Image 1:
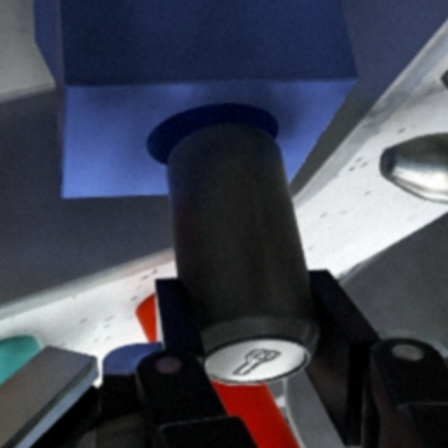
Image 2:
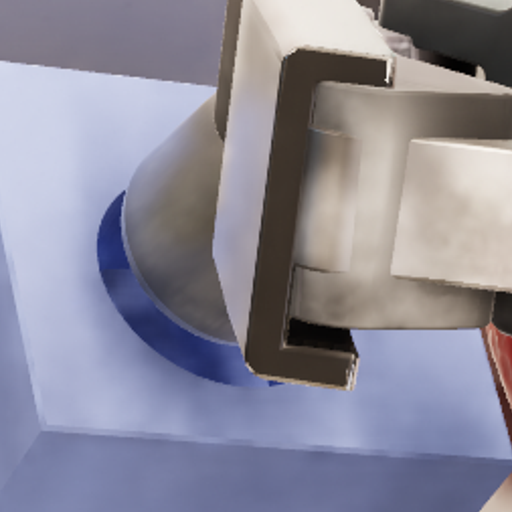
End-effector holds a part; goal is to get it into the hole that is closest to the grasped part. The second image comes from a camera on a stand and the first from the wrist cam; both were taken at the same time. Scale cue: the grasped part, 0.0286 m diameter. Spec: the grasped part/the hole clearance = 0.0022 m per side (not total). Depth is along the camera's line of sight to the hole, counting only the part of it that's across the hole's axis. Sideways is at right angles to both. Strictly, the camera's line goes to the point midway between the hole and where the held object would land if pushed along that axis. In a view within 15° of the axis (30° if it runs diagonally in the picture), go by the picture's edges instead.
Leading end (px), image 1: (222, 159)
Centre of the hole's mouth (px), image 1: (212, 139)
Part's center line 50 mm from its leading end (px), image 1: (252, 344)
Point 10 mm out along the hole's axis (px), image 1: (217, 175)
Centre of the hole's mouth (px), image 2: (218, 278)
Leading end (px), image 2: (217, 246)
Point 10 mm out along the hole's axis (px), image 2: (250, 232)
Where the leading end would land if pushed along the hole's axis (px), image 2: (200, 270)
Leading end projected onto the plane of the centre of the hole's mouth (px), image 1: (220, 141)
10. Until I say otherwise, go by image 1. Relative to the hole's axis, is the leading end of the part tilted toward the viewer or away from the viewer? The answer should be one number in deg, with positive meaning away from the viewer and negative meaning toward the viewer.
12
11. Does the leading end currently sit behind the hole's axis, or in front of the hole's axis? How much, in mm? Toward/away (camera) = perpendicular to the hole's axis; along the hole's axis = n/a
Behind, 1.7 mm
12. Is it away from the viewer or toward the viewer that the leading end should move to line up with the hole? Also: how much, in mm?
Toward, 1.7 mm
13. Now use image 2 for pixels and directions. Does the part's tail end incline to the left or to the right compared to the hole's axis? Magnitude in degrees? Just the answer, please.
Right, 9°
